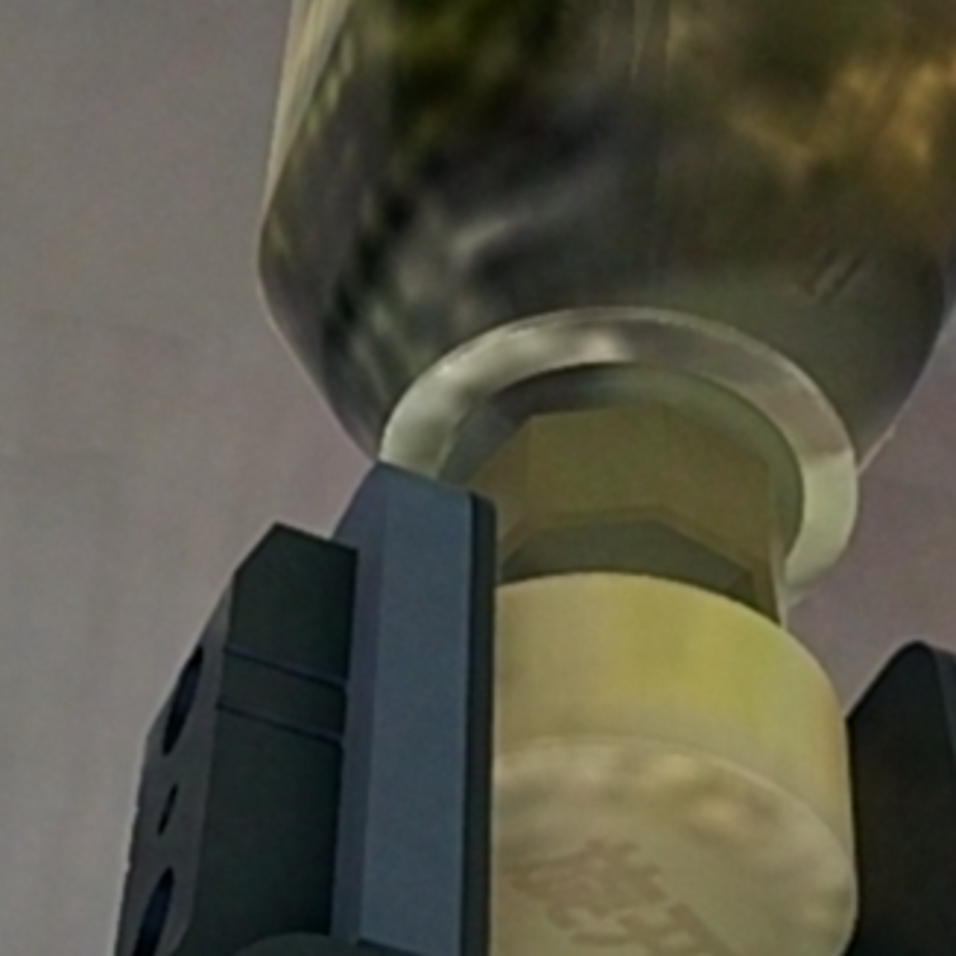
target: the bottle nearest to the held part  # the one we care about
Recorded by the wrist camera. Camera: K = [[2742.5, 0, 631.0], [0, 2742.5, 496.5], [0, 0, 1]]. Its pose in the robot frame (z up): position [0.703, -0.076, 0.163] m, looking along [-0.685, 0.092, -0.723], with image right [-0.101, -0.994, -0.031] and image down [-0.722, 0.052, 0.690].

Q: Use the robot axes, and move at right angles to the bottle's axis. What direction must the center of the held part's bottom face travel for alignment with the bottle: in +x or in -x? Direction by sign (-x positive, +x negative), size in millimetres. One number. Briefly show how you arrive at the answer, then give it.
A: Move right ≈ 0.6 mm, along [-0.14, -0.99, 0.00]
Move away from the camera ≈ 14.9 mm, along [-0.99, 0.14, 0.00]
x: 0.6 × -0.14 + 14.9 × -0.99 = -14.8 mm
=> 14.8

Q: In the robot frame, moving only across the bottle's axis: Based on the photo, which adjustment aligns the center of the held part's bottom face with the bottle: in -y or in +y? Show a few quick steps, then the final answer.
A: Move right ≈ 0.6 mm, along [-0.14, -0.99, 0.00]
Move away from the camera ≈ 14.9 mm, along [-0.99, 0.14, 0.00]
y: 0.6 × -0.99 + 14.9 × 0.14 = 1.5 mm
=> +y

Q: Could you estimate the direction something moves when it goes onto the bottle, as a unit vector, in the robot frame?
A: [0.00, 0.00, -1.00]

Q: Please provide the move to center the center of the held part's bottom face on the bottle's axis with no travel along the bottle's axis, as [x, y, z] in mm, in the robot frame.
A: [-14.8, 1.5, 0.0]

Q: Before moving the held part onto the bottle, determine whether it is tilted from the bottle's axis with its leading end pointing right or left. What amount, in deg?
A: 0°

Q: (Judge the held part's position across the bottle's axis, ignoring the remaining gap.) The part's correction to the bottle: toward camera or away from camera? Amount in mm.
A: Away from camera, 14.9 mm.

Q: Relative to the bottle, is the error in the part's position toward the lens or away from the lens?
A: Toward the lens

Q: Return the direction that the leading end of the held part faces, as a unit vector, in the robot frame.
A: [0.03, 0.00, -1.00]
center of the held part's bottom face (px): [604, 724]
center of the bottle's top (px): [618, 624]
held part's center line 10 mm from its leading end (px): [599, 854]
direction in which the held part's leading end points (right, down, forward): [0.03, -0.71, 0.70]
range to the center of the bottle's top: 19.7 cm
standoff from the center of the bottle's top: 22.8 mm
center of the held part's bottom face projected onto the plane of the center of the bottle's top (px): [617, 473]
